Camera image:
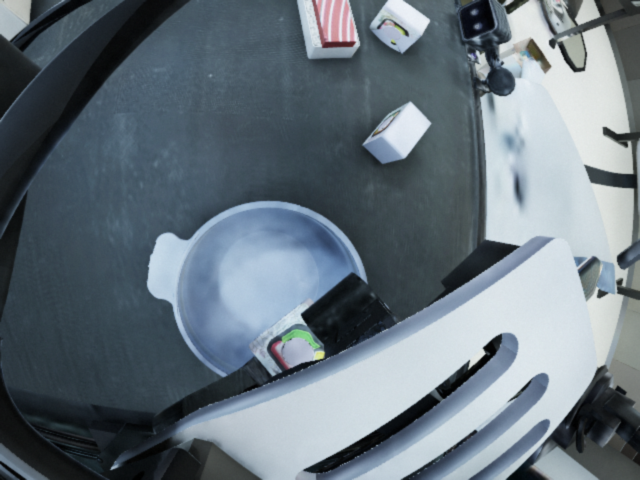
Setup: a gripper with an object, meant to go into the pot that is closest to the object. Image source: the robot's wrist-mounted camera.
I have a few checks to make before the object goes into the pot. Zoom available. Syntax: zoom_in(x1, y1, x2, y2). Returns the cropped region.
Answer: zoom_in(60, 130, 410, 480)
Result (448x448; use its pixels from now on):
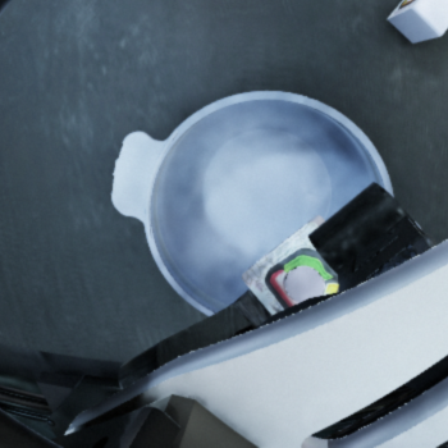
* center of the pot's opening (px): (270, 224)

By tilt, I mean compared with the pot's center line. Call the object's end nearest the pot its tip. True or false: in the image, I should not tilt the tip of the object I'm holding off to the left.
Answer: False

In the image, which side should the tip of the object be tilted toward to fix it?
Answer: Left
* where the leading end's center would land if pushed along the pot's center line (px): (308, 259)
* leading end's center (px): (311, 270)
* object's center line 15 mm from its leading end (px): (307, 279)

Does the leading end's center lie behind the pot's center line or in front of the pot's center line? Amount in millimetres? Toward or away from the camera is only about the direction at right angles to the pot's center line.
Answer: 22.1 mm behind

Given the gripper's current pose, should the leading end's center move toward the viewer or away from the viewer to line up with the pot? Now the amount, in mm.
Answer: 22.1 mm toward

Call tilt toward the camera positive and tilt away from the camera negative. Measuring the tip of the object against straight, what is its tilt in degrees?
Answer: -15.5°
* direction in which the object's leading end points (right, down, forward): [0.07, 0.08, 0.99]
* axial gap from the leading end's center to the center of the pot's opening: 11.1 mm
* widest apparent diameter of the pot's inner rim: 237 px
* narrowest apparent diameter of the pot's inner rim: 225 px
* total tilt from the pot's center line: 20.2°
